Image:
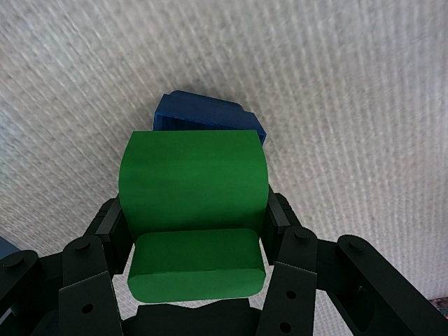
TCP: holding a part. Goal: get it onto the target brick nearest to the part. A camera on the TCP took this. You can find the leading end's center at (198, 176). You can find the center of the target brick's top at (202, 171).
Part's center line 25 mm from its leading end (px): (197, 208)
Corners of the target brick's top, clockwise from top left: (155, 111), (266, 134), (237, 215), (145, 203)
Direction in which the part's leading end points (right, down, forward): [-0.08, -0.63, 0.77]
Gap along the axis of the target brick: 5.8 mm
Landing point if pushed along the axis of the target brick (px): (198, 171)
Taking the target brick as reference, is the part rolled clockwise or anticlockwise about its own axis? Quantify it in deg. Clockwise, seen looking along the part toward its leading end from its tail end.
13 degrees anticlockwise
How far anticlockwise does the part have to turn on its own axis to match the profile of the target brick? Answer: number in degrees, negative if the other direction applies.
-13
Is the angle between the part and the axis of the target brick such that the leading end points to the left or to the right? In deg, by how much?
0 degrees
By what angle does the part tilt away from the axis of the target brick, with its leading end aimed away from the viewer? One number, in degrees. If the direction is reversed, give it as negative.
-8
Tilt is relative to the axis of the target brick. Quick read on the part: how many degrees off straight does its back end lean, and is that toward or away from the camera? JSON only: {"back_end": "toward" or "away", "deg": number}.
{"back_end": "away", "deg": 8}
